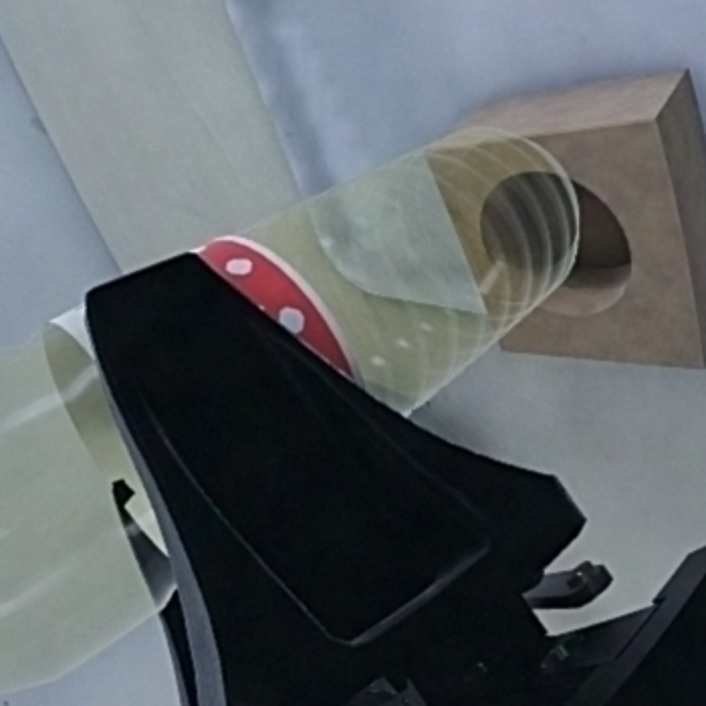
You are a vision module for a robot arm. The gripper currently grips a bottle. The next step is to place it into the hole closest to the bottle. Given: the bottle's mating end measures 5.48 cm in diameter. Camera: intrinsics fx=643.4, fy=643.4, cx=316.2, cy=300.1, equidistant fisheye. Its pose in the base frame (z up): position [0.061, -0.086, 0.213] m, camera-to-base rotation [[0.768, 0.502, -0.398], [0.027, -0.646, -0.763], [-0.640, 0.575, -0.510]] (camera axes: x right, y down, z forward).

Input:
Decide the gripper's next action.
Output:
Tilt the bottle's back end 8 deg right and 5 deg away from the camera, pivoting on its leading end. Shift the bottle 1.80 cm right and 1.21 cm away from the camera. Then push it straight in.
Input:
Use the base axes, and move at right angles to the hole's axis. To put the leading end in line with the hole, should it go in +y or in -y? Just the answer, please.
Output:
-y
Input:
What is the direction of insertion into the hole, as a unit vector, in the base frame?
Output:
[0.00, 0.00, -1.00]
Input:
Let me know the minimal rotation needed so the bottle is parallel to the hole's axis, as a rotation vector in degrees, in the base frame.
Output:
[7, 7, 0]
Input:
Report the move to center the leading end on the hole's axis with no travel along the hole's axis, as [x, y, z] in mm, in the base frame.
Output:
[14.2, -16.4, 0.0]
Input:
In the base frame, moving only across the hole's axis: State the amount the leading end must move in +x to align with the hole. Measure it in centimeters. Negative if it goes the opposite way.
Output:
1.42
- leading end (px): [515, 204]
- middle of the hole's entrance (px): [552, 247]
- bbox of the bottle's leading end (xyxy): [455, 133, 581, 272]
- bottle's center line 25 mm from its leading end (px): [470, 233]
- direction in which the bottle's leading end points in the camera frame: [0.72, -0.43, 0.55]
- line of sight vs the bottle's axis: 37 deg
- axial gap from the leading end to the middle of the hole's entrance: 0.99 cm
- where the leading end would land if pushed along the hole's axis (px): [528, 189]
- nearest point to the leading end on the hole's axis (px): [540, 263]
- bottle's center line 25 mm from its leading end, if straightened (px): [476, 247]
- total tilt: 10 deg
